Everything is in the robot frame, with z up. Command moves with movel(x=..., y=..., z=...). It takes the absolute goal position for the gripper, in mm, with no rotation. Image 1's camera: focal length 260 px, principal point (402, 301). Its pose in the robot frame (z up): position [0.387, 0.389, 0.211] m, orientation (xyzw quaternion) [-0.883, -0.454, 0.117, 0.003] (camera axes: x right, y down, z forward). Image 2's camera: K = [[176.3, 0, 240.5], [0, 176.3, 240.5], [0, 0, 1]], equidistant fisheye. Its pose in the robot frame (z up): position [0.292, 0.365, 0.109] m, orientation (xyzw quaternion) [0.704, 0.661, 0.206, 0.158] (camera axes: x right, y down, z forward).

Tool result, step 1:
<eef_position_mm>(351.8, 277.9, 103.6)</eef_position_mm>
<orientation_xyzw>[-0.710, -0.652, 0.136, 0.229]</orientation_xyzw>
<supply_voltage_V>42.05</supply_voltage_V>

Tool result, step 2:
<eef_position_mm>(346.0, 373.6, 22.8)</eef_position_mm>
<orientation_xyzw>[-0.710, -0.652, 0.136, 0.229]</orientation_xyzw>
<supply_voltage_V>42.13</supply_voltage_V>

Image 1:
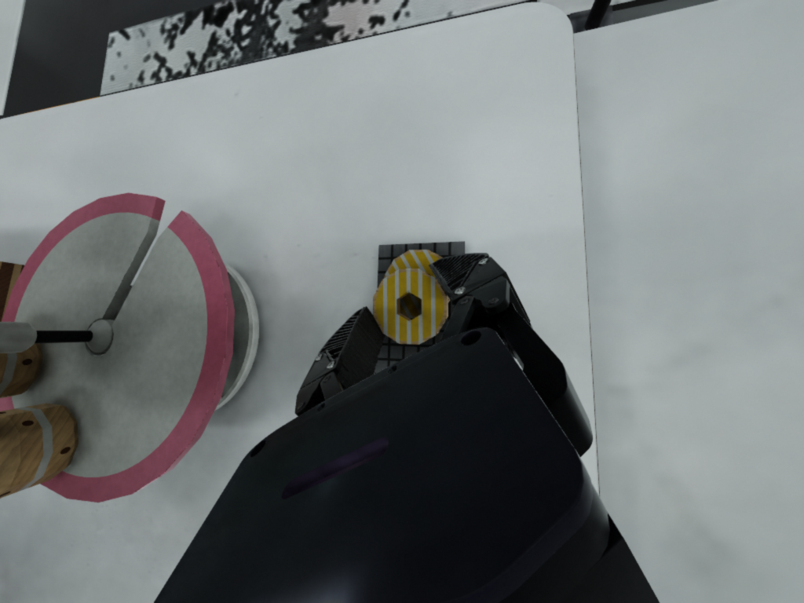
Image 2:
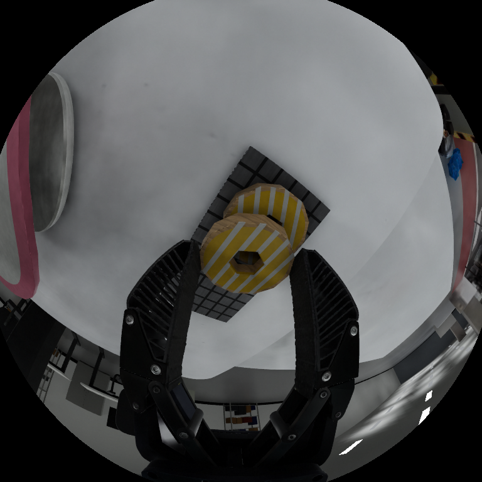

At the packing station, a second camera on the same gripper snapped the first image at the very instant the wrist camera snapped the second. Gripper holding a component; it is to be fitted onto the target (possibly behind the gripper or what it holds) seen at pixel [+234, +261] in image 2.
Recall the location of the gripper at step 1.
(351.8, 277.9, 103.6)

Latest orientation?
[-0.710, -0.652, 0.136, 0.229]

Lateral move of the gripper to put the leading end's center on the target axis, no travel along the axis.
movel(x=362.7, y=365.7, z=22.8)

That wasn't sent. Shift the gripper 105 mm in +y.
movel(x=346.0, y=478.6, z=22.8)
